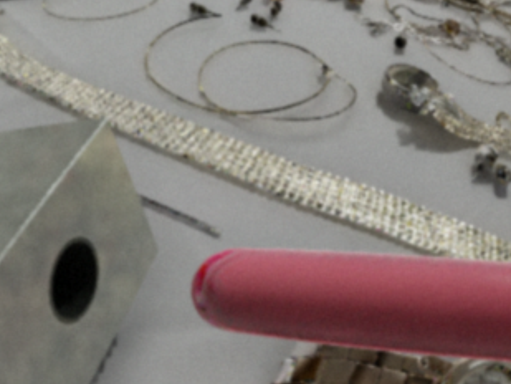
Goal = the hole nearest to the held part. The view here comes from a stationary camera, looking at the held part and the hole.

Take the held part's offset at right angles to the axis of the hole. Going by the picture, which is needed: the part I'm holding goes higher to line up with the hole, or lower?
lower
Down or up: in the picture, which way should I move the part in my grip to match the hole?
down
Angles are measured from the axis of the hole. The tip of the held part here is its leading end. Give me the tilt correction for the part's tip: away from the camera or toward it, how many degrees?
Toward the camera, 2°
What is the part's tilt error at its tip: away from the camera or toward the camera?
The tip is off by 2° away from the camera.
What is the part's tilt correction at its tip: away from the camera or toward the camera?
The tip needs 2° toward the camera.
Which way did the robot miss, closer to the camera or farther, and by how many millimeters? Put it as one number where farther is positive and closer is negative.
+2.3 mm
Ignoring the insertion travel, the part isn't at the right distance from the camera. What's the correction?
Bring it closer to the camera.
